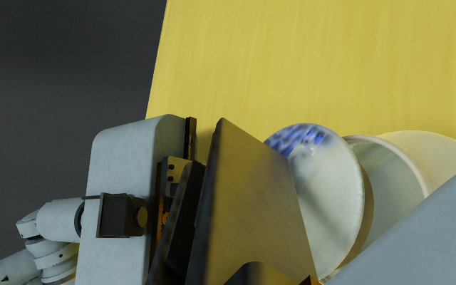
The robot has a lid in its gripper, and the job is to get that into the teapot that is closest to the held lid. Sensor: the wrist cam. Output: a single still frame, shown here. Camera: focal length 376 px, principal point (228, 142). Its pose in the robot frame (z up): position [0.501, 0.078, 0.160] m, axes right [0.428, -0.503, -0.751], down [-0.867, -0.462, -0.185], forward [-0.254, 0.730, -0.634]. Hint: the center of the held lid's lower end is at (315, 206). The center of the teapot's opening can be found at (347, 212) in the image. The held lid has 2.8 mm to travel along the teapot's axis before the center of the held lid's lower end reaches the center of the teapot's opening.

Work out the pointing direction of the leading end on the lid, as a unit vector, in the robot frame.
[-0.05, -0.07, -1.00]
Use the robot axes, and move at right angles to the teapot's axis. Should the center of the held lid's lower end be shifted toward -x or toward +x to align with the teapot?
+x
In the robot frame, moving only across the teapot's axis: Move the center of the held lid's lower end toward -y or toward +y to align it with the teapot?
-y
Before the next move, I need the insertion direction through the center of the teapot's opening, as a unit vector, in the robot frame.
[0.00, 0.00, -1.00]
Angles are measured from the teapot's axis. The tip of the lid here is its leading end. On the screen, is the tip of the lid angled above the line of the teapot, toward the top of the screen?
No
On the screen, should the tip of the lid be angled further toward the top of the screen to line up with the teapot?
Yes
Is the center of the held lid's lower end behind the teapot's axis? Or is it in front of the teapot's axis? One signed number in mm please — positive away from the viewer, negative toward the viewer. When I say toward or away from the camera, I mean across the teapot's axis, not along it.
13
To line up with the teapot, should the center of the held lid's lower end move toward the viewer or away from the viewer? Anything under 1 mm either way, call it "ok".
Toward
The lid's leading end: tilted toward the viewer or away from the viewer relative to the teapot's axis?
Toward
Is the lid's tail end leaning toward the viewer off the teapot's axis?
No
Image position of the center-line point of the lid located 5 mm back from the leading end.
(308, 204)
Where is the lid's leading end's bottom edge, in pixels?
(306, 272)
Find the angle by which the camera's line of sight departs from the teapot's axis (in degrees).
32 degrees
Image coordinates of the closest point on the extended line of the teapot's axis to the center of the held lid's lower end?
(343, 211)
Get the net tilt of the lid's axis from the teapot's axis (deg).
5 degrees
